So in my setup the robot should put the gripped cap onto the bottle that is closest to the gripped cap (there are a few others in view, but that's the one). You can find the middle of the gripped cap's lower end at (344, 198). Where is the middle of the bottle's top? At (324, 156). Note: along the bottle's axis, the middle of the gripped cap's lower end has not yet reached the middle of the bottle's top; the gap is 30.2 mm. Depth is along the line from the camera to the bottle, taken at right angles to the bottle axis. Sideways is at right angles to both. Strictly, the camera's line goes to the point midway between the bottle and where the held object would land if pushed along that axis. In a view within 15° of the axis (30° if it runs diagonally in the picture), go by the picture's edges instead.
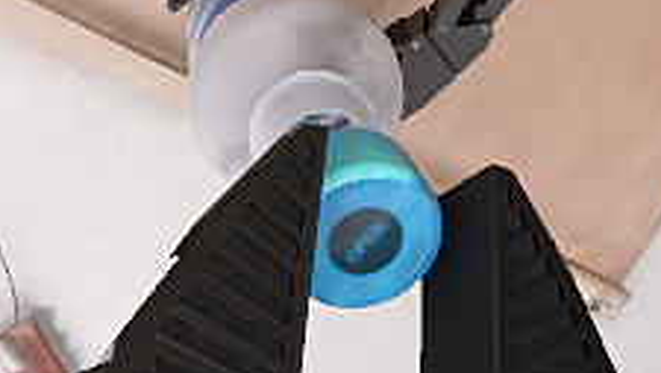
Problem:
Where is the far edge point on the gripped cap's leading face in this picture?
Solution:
(372, 256)
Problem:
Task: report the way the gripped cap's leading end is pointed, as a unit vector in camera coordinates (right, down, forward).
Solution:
[-0.25, -0.38, 0.89]
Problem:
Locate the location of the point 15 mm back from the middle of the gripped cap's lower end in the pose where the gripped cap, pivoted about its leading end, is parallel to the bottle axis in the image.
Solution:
(360, 232)
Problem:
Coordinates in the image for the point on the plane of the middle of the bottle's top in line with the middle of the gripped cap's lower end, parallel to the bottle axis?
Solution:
(320, 146)
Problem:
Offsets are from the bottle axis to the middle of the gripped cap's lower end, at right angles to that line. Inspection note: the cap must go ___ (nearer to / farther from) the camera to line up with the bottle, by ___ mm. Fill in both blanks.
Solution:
Farther from, 2.6 mm
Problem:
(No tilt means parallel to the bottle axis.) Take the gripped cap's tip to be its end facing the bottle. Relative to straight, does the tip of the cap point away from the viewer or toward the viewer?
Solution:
toward
